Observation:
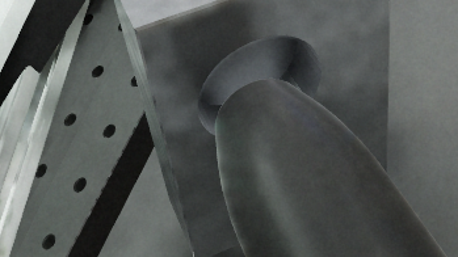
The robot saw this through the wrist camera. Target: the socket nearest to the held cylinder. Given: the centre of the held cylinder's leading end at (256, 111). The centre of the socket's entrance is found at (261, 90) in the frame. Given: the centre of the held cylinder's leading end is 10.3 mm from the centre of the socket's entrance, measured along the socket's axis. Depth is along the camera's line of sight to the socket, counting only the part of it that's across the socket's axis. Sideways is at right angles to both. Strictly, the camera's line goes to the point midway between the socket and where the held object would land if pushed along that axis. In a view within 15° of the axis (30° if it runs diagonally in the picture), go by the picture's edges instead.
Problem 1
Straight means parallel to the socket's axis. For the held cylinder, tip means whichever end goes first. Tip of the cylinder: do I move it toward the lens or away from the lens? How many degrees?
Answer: Toward the lens, 3°
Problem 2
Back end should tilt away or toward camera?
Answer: away
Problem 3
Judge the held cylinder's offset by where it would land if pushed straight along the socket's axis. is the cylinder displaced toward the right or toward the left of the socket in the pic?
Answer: toward the left
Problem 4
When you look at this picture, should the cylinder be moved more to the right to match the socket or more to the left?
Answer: right
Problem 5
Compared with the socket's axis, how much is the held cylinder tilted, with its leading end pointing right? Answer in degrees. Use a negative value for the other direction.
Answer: 1
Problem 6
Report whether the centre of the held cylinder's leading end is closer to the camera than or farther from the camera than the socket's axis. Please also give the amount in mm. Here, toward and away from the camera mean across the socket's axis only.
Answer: Closer, 5 mm
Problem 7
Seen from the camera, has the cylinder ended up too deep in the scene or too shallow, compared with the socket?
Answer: Too shallow
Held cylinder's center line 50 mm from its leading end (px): (335, 250)
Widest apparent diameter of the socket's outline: 135 px
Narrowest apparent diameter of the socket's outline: 90 px
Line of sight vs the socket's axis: 48°
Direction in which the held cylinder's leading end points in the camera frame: [-0.38, -0.55, 0.75]
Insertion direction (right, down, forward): [-0.40, -0.57, 0.71]
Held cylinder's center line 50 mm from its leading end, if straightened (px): (341, 254)
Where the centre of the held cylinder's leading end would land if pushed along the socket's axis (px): (242, 88)
